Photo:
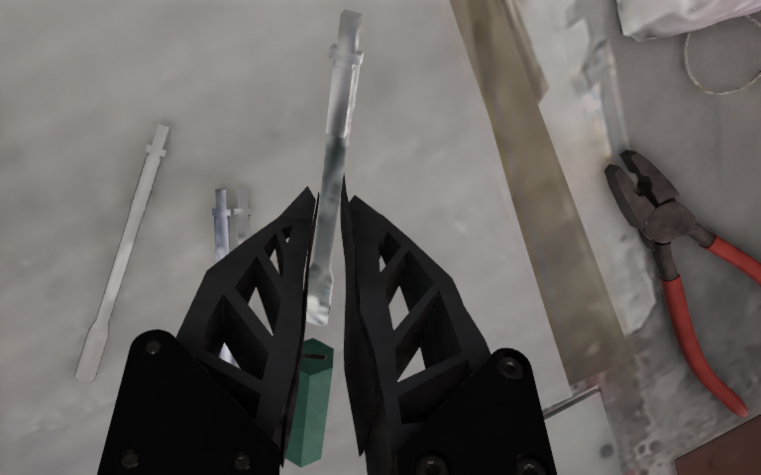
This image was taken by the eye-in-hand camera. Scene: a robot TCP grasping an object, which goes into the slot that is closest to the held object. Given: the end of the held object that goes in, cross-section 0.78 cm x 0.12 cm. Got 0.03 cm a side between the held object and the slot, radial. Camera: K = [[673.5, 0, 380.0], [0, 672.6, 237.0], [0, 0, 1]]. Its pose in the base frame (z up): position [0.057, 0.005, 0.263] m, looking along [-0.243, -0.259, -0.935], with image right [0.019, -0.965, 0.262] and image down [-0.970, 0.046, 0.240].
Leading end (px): (314, 323)
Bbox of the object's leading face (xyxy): [301, 317, 326, 328]
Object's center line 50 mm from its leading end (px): (331, 188)
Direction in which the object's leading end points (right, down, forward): [-0.15, 0.75, 0.64]
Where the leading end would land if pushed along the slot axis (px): (310, 366)
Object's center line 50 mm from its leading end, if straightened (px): (327, 183)
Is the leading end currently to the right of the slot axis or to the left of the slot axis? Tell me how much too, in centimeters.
0.0 cm
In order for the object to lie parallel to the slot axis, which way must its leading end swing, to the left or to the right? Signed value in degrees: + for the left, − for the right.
-1
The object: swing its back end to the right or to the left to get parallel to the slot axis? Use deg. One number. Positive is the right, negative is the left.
-1
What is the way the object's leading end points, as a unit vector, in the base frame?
[-0.89, 0.01, -0.46]
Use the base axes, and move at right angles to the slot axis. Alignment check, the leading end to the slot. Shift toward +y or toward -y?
-y
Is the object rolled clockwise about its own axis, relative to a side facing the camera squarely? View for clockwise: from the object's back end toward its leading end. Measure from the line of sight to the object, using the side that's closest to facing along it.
Yes
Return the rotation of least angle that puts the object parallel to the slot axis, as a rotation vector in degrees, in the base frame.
[0, 2, 1]
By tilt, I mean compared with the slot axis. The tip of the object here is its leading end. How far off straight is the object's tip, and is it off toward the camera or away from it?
2°, away from the camera
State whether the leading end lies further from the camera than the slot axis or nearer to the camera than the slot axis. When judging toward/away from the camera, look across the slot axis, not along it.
Nearer
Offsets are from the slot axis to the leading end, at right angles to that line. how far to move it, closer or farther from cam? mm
farther, 4 mm
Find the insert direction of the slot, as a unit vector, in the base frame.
[-0.91, 0.00, -0.42]
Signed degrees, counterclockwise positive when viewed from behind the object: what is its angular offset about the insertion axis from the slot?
-17
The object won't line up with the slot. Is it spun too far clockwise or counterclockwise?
It's spun 17° too far clockwise.
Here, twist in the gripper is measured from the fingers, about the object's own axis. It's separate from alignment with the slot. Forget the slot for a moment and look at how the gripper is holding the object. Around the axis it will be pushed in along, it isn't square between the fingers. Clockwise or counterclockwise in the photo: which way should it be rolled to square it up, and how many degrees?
counterclockwise, 20 degrees
